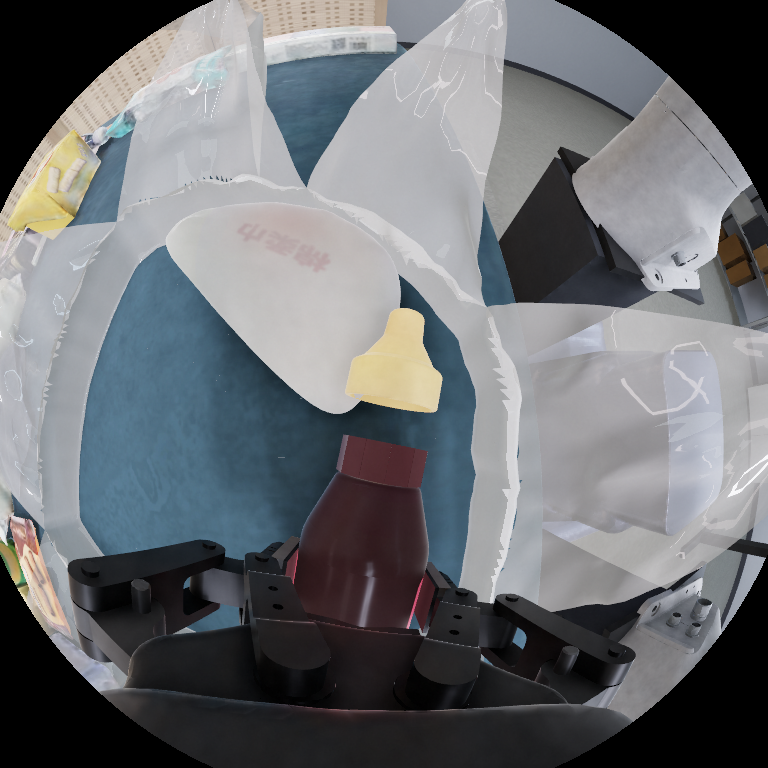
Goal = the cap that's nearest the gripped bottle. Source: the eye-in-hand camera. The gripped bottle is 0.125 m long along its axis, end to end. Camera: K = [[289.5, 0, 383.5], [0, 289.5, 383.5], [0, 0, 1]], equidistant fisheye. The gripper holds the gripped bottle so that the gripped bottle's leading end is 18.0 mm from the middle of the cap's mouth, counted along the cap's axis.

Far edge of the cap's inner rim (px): [390, 406]
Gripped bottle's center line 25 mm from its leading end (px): [374, 499]
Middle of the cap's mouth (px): [390, 403]
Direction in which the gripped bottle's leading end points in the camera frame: [0.20, -0.96, 0.22]
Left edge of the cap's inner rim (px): [349, 395]
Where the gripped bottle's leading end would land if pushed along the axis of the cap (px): [394, 402]
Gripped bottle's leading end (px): [386, 443]
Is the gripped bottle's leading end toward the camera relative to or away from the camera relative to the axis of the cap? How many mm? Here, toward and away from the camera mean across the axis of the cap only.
Hard to tell from this view: somewhere between 19.0 mm toward and 1.0 mm away. I'd look again from closer, or from another side.
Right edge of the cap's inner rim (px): [431, 411]
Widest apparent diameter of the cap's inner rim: 83 px
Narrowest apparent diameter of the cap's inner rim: 8 px
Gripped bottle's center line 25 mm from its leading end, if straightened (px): [374, 498]
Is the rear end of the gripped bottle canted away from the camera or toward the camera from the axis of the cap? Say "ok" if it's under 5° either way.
ok
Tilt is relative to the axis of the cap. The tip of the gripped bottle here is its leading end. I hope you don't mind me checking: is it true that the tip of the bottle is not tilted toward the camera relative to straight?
Yes
